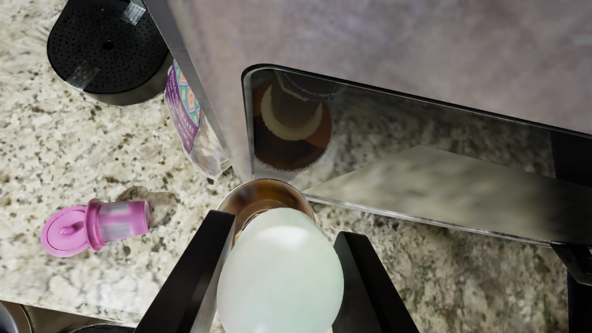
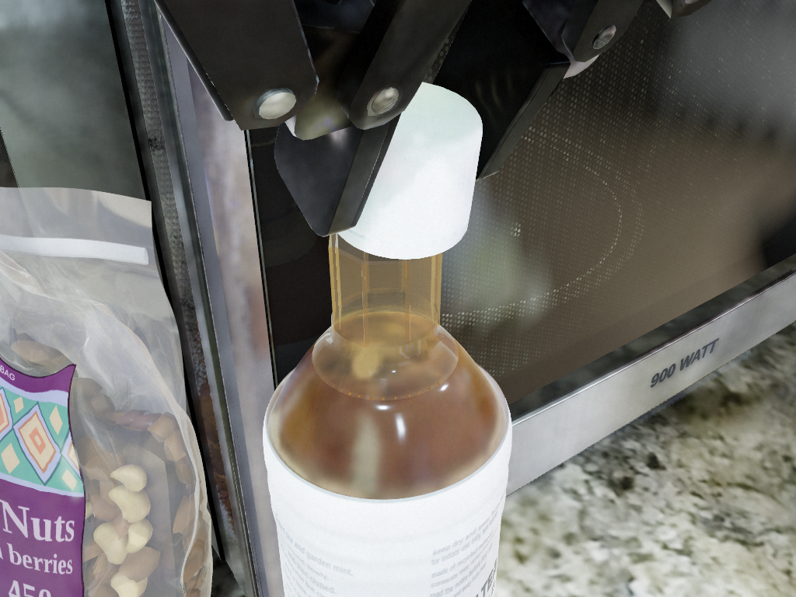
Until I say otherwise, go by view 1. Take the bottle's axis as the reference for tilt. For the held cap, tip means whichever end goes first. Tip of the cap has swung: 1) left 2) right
2

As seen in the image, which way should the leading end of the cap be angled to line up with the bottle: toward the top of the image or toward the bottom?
bottom

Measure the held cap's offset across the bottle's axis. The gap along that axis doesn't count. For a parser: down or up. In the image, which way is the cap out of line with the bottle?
down

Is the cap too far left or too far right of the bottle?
right

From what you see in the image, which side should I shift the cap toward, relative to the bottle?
The left
